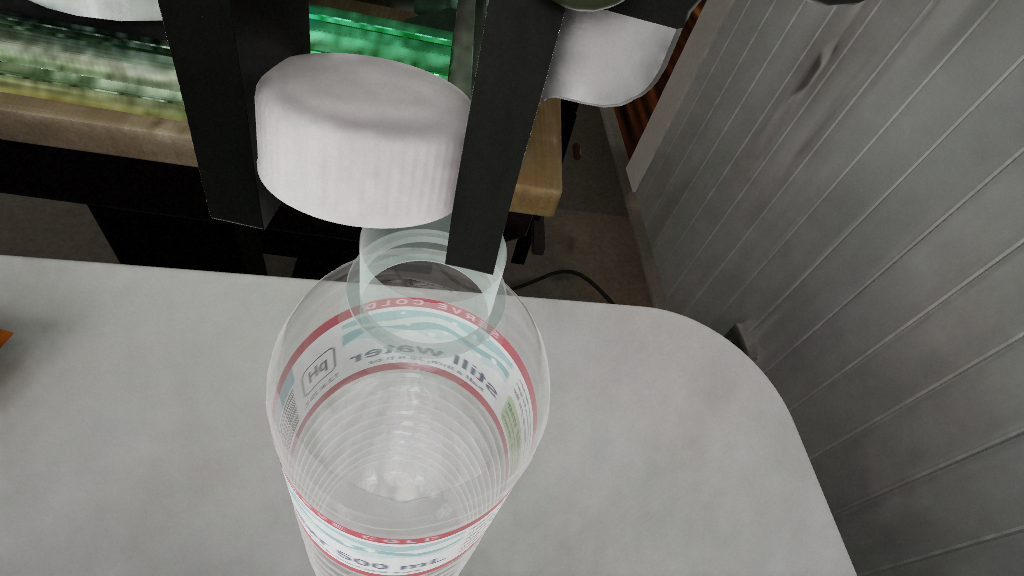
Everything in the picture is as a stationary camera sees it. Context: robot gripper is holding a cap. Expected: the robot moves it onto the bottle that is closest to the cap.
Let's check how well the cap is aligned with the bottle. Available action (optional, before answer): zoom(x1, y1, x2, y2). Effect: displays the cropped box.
zoom(120, 0, 660, 540)
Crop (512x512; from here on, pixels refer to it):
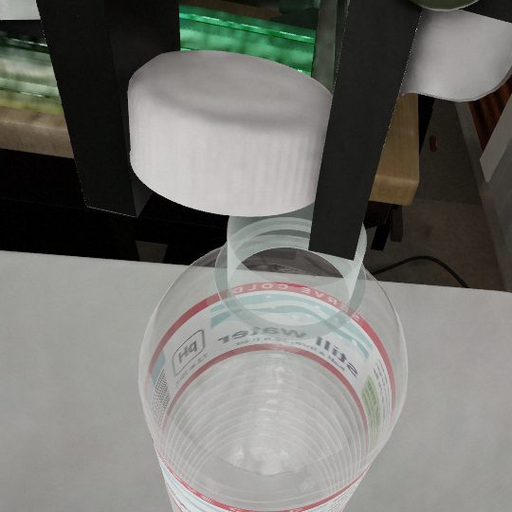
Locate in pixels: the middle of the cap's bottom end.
(235, 161)
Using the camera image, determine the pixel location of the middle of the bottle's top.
(293, 271)
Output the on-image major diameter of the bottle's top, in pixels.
152
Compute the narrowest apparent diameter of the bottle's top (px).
117
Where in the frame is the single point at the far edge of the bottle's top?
(295, 216)
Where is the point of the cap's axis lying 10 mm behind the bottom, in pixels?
(239, 94)
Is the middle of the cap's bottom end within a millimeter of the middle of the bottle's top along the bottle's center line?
No
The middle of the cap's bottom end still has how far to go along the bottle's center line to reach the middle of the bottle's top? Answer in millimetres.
25.7 mm
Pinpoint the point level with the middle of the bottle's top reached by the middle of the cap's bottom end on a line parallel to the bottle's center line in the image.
(233, 270)
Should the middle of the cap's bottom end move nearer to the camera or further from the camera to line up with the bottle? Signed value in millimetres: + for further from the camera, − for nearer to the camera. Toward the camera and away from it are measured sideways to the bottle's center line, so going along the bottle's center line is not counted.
1.1
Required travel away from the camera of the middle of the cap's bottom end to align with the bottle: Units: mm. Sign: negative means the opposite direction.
1.1
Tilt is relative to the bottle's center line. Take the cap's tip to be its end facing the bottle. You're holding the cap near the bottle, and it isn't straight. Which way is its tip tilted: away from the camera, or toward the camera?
toward
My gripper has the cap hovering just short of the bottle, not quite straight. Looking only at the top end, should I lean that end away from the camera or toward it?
Toward the camera.
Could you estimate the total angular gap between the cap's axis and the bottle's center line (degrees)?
12
